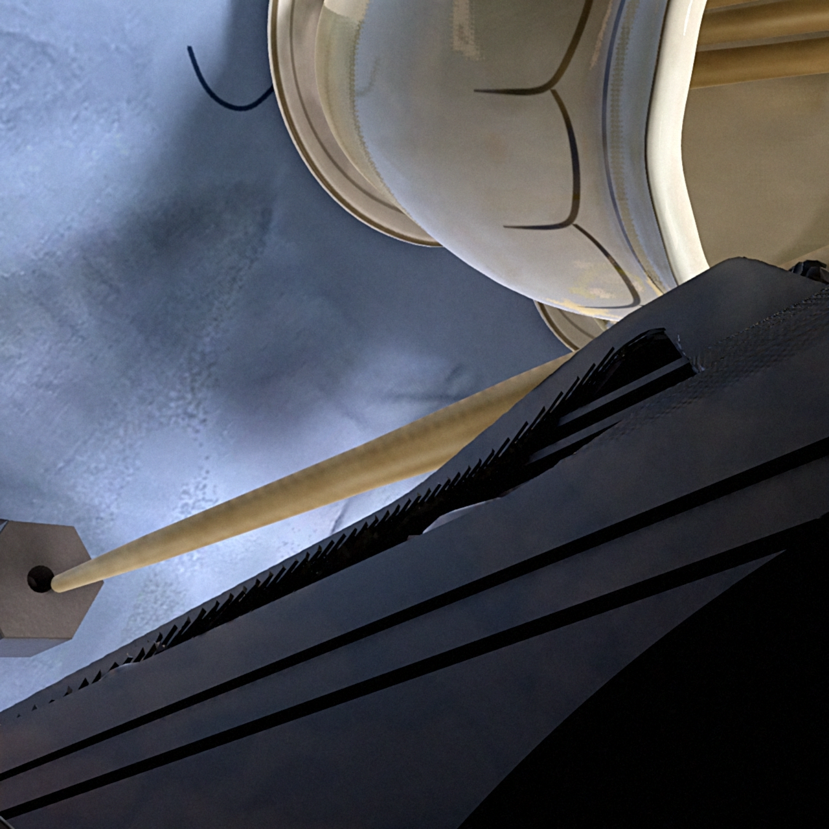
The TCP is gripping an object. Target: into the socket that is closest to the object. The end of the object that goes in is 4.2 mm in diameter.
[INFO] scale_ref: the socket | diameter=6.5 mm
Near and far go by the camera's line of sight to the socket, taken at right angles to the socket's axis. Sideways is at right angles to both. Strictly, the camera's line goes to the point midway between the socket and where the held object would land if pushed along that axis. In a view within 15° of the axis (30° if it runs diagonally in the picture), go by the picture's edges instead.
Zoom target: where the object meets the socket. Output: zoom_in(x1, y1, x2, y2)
zoom_in(0, 530, 120, 650)
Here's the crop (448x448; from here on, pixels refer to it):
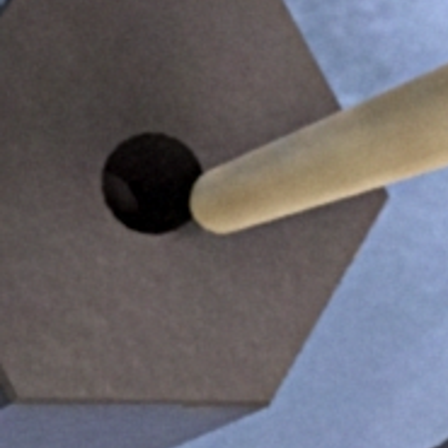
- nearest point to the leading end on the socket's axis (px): (189, 163)
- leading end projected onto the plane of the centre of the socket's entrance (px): (177, 223)
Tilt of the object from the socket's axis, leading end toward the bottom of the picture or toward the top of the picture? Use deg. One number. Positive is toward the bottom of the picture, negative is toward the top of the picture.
-3
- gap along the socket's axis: 5.6 mm
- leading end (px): (214, 203)
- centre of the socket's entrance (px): (153, 183)
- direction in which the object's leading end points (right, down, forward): [-0.63, 0.26, 0.73]
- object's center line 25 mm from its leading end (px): (375, 142)
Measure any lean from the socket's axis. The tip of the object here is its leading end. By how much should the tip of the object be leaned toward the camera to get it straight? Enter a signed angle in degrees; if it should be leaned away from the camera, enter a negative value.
5°
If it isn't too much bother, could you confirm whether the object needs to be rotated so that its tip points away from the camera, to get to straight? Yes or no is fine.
No
